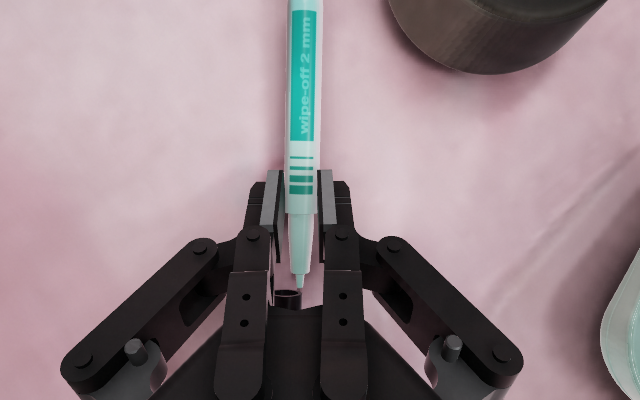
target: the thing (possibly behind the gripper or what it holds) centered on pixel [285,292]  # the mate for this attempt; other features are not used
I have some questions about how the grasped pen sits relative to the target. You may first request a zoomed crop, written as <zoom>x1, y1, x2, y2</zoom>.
<zoom>250, 200, 350, 300</zoom>
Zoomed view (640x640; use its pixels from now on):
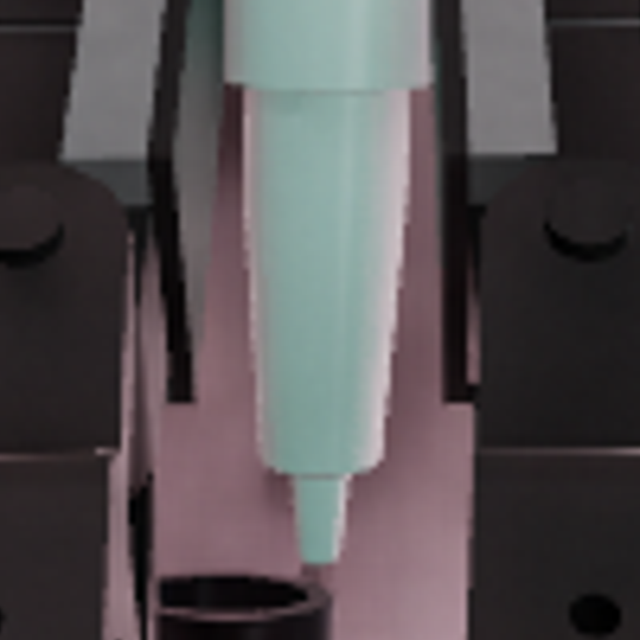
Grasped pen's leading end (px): [318, 562]
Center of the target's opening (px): [225, 594]
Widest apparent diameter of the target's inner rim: 166 px
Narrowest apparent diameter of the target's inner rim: 37 px
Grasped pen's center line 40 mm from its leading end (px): [328, 35]
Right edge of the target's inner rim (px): [309, 595]
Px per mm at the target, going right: 13.6
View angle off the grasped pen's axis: 72°
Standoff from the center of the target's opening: 1.5 mm
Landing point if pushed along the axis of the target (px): [317, 581]
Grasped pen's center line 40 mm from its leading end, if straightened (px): [335, 31]
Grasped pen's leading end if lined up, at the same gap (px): [226, 574]
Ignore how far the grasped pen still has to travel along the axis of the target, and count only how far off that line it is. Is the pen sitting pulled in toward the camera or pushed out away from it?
Pushed out away from the camera, 4.7 mm.
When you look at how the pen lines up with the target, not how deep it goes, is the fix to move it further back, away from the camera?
No
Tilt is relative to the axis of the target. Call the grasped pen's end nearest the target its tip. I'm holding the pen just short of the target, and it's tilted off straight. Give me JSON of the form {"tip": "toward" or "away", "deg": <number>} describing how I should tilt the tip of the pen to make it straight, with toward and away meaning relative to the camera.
{"tip": "toward", "deg": 6}
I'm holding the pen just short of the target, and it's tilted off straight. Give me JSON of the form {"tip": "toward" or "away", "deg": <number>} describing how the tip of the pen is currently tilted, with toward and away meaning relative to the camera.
{"tip": "away", "deg": 6}
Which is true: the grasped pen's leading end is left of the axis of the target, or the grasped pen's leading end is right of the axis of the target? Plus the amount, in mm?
Right, 6.8 mm
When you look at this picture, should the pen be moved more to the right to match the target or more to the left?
left
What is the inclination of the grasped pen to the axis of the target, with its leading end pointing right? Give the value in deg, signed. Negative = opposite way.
1
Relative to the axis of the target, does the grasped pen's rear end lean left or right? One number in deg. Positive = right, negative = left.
-1
